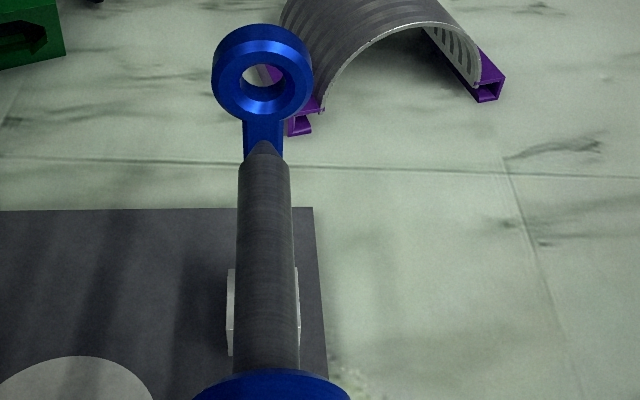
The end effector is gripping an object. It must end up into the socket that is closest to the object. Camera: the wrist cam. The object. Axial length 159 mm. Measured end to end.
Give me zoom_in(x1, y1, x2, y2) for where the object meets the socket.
zoom_in(120, 10, 390, 280)
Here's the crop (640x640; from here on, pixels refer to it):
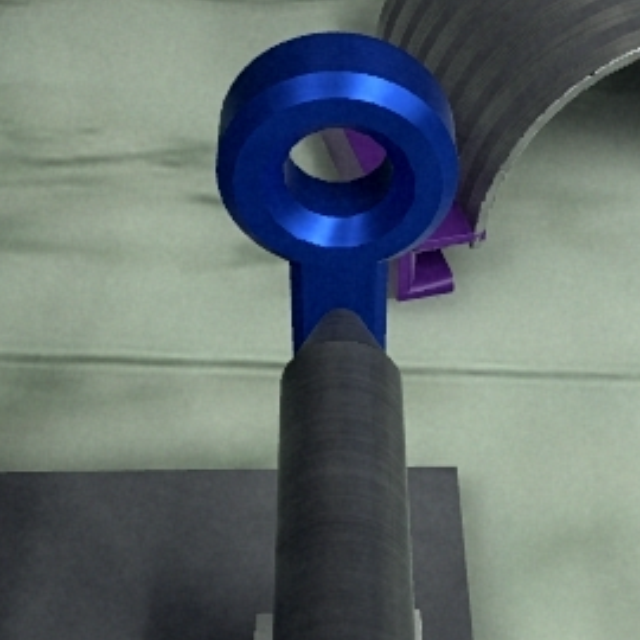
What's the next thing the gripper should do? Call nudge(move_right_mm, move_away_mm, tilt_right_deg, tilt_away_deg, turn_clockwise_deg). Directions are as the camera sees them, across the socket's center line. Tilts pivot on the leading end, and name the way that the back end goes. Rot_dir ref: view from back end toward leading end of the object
nudge(0.1, 0.7, 0, 0, 0)
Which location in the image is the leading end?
(340, 322)
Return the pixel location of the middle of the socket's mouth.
(338, 187)
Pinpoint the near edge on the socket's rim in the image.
(337, 126)
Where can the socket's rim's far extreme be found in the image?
(339, 244)
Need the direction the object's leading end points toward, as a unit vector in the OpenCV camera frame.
[-0.07, -0.73, 0.68]
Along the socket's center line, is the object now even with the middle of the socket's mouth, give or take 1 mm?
No
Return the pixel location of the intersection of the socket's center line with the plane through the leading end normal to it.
(341, 327)
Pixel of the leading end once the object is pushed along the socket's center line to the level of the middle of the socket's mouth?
(337, 182)
